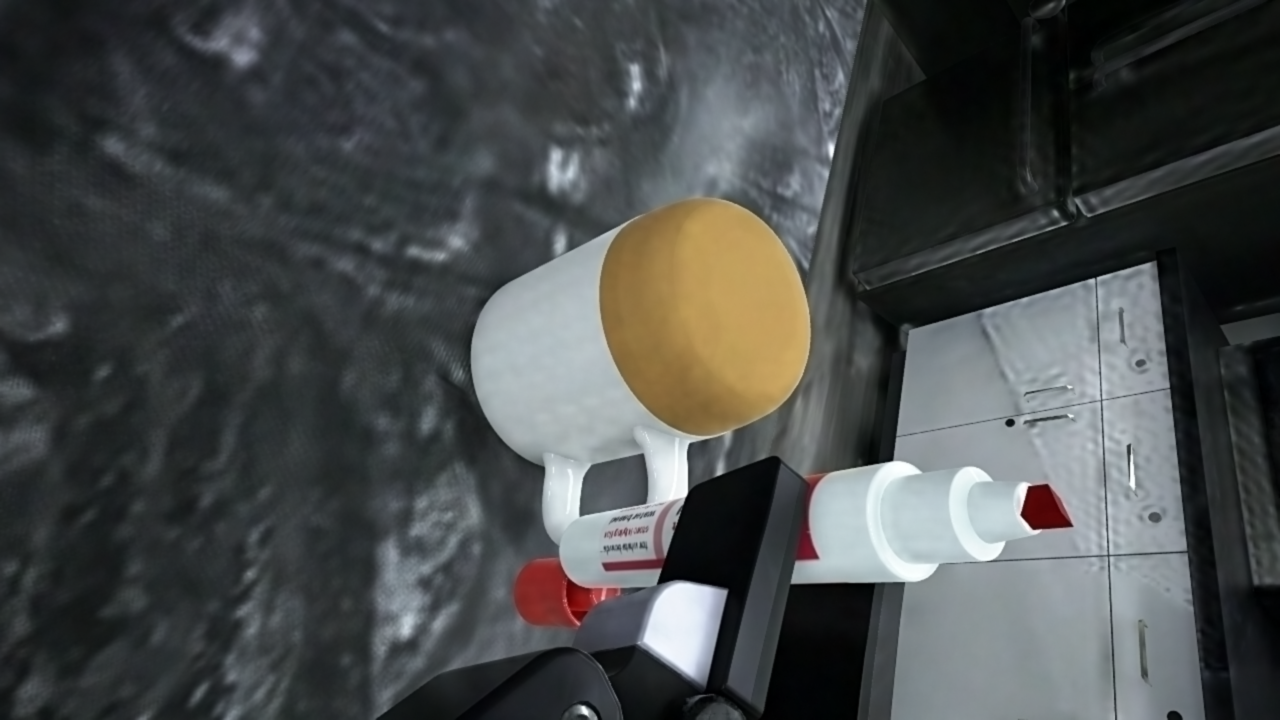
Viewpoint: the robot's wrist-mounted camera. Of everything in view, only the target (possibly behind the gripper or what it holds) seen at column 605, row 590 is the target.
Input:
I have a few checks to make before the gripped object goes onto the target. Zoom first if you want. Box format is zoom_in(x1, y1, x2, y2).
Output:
zoom_in(490, 470, 680, 660)
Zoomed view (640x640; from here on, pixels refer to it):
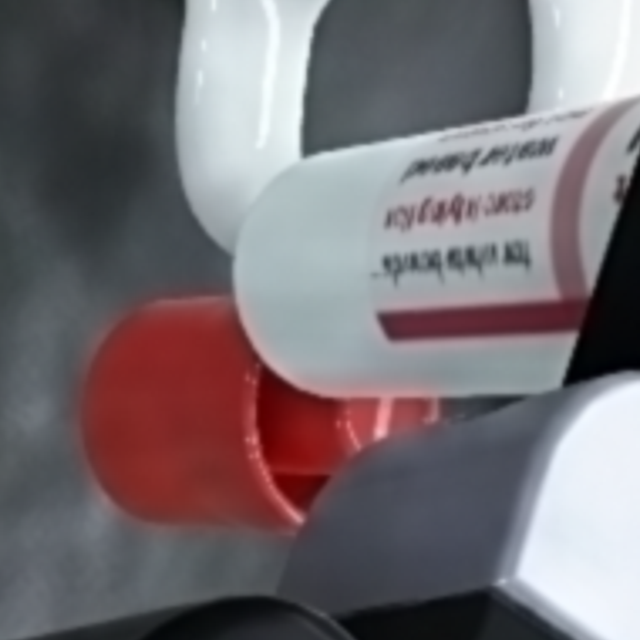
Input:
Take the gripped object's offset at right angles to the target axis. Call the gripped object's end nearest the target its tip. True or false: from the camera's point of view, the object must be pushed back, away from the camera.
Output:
True
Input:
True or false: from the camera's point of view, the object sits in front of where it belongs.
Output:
True
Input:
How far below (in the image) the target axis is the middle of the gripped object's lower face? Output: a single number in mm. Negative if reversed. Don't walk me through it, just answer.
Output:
-9.3
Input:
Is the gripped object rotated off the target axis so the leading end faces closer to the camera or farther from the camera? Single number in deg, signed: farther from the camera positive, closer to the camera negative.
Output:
9
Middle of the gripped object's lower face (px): (335, 273)
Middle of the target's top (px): (387, 406)
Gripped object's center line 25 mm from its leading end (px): (529, 254)
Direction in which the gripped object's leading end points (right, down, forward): [-0.54, 0.25, 0.80]
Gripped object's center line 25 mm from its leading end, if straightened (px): (580, 254)
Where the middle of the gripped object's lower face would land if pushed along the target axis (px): (318, 275)
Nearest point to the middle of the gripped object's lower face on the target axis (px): (405, 406)
